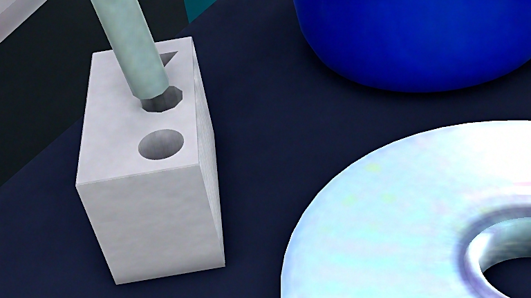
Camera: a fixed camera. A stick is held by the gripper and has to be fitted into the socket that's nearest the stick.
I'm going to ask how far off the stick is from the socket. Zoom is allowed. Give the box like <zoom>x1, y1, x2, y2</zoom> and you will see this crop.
<zoom>80, 0, 270, 190</zoom>
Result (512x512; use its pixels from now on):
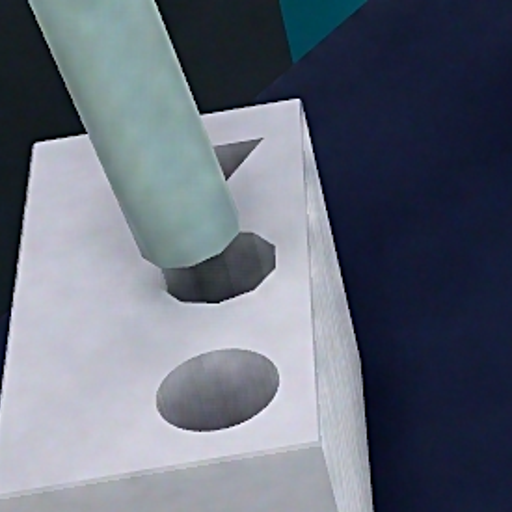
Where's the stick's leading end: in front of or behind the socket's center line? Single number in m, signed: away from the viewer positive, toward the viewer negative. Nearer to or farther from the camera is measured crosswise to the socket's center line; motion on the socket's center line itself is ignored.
-0.002
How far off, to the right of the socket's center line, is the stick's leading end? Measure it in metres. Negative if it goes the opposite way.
-0.002
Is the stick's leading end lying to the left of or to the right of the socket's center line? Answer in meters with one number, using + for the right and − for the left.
-0.002
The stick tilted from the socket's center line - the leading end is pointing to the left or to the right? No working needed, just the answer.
Right
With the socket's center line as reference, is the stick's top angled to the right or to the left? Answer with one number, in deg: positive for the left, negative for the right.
6
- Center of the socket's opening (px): (217, 266)
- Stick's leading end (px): (191, 235)
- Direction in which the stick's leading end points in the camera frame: [0.23, 0.73, 0.64]
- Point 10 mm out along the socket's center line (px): (199, 202)
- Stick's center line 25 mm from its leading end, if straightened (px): (141, 61)
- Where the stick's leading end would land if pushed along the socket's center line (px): (203, 278)
